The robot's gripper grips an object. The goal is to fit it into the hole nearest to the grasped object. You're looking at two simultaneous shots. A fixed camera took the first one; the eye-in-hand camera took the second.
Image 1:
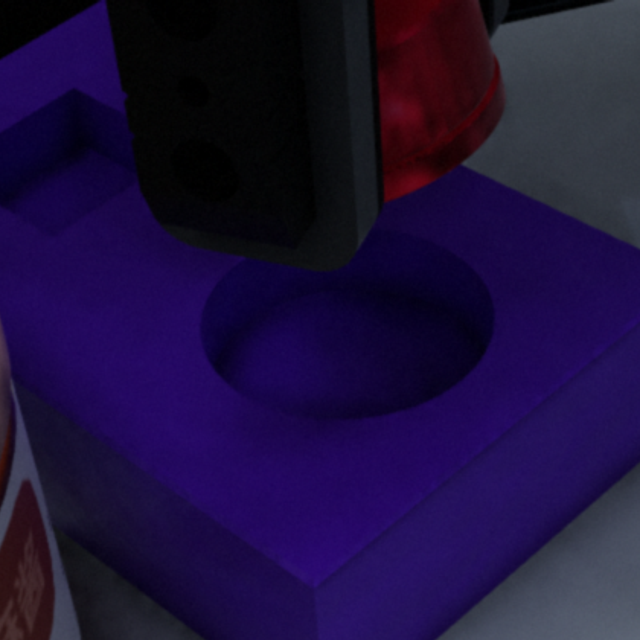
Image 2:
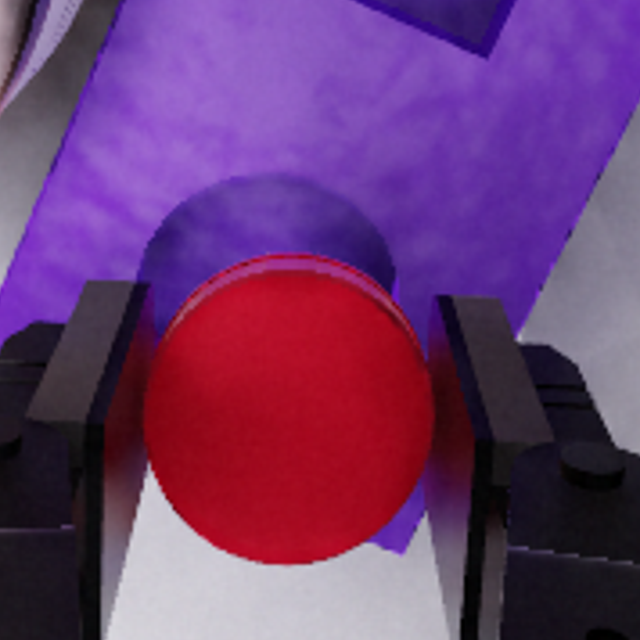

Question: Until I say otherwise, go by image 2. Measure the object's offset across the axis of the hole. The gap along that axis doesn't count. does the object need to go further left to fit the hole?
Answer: yes

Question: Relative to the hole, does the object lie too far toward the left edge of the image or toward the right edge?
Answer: It lies too far toward the right edge.

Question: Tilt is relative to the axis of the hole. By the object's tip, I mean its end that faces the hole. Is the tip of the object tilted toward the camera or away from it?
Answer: away

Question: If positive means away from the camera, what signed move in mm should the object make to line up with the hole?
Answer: -1.5 mm

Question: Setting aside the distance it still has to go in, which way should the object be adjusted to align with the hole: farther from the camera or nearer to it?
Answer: Nearer

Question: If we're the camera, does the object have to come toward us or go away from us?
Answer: toward us
